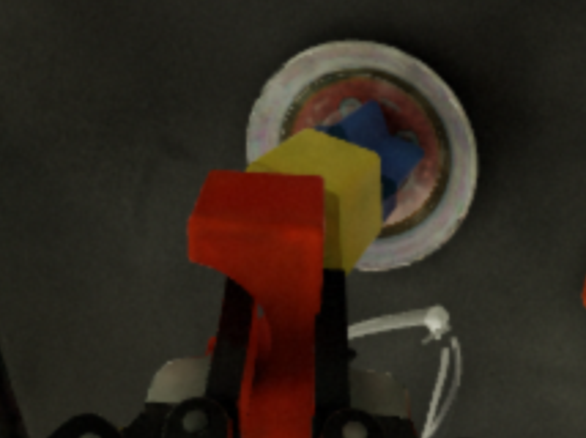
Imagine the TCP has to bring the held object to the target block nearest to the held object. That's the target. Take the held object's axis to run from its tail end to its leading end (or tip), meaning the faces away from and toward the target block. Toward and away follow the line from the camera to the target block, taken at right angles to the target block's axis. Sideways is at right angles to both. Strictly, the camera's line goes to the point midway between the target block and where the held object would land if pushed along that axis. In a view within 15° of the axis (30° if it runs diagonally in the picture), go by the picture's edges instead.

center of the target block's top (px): (278, 233)
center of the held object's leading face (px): (263, 276)
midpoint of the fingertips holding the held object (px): (285, 295)
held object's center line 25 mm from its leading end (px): (254, 332)
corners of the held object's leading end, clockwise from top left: (208, 167), (325, 174), (313, 374), (209, 365)
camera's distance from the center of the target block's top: 18.8 cm
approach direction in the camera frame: [0.42, -0.25, 0.87]
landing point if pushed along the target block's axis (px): (276, 262)
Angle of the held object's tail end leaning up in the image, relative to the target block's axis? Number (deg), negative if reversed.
-17
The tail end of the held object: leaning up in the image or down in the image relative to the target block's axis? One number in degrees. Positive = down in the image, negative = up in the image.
17
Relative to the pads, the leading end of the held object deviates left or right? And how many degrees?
0 degrees
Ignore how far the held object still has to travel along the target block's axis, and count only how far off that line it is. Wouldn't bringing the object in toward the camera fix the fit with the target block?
Yes
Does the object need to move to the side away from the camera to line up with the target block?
No
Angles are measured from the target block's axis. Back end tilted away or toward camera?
toward
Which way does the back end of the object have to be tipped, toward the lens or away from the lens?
Away from the lens
